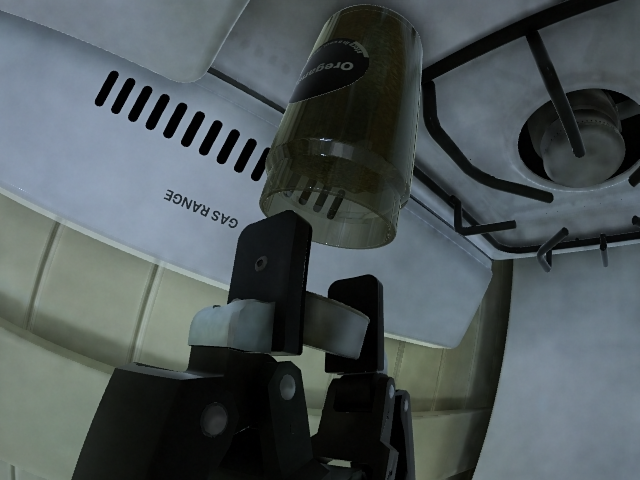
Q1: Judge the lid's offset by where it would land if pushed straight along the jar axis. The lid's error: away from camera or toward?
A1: Away from the camera.
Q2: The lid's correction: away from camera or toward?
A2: Toward the camera.
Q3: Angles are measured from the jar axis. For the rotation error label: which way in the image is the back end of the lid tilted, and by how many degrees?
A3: Left, 3°
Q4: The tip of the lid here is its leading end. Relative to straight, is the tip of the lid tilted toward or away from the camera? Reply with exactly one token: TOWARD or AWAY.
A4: AWAY
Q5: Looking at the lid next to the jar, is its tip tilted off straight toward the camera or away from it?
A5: Its tip is tilted off away from the camera.
